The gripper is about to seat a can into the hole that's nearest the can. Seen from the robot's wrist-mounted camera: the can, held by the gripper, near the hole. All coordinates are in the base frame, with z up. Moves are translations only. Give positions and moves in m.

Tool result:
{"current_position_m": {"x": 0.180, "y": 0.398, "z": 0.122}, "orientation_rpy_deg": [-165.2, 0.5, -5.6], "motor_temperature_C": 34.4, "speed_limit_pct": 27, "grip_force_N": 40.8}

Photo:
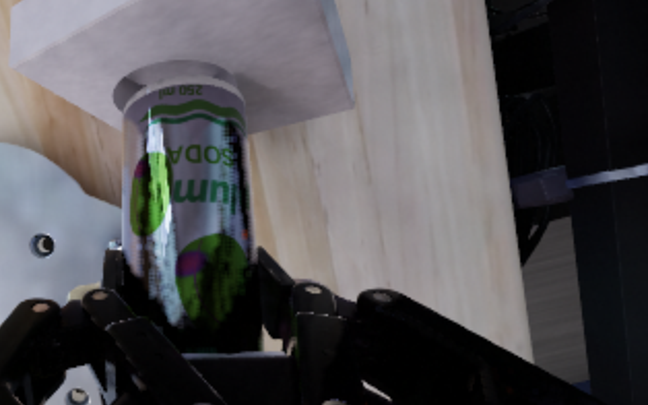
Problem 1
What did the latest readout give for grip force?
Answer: 40.8 N
